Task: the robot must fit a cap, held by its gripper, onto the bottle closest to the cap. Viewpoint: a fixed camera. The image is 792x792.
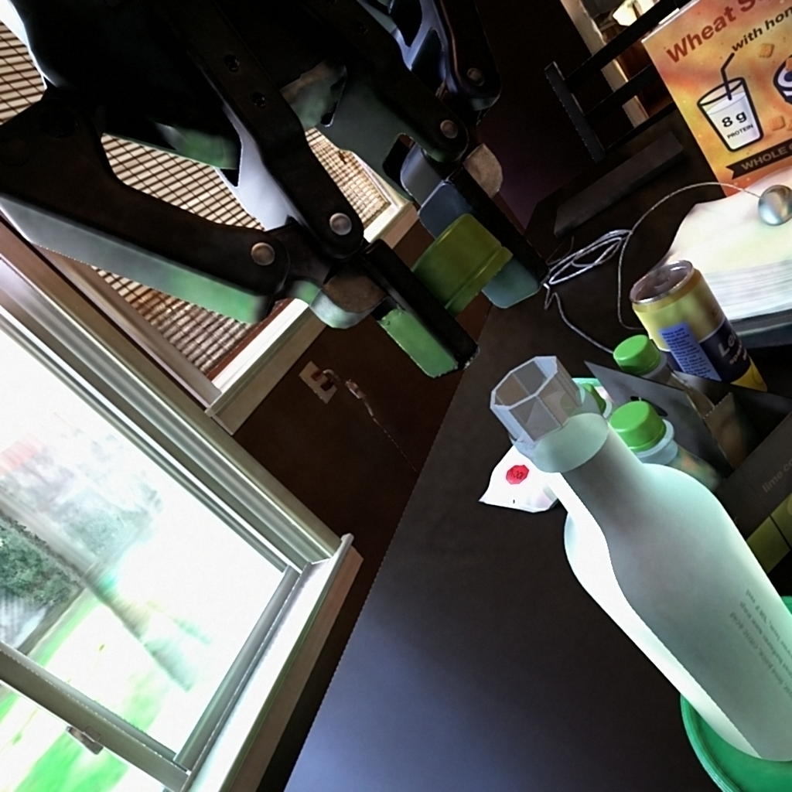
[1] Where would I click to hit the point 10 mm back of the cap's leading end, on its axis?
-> [447, 268]
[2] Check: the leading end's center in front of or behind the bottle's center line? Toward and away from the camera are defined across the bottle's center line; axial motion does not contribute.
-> behind
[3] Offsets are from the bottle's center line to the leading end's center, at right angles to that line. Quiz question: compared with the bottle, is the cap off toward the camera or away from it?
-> Away from it
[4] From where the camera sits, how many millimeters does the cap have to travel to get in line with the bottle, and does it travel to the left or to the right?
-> 4.1 mm, to the left
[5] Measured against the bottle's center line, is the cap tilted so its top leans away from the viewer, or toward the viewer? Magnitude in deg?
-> away, 13.9°
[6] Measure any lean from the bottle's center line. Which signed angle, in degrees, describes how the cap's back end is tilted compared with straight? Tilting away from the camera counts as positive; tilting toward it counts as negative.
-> +13.9°
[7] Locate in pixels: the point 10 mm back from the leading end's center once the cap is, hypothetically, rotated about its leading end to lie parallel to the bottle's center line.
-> [452, 265]
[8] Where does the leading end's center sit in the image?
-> [475, 295]
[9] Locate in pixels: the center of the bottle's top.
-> [522, 382]
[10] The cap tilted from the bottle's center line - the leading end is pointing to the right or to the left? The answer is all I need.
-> right
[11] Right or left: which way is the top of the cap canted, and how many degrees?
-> Left, 8.6 degrees
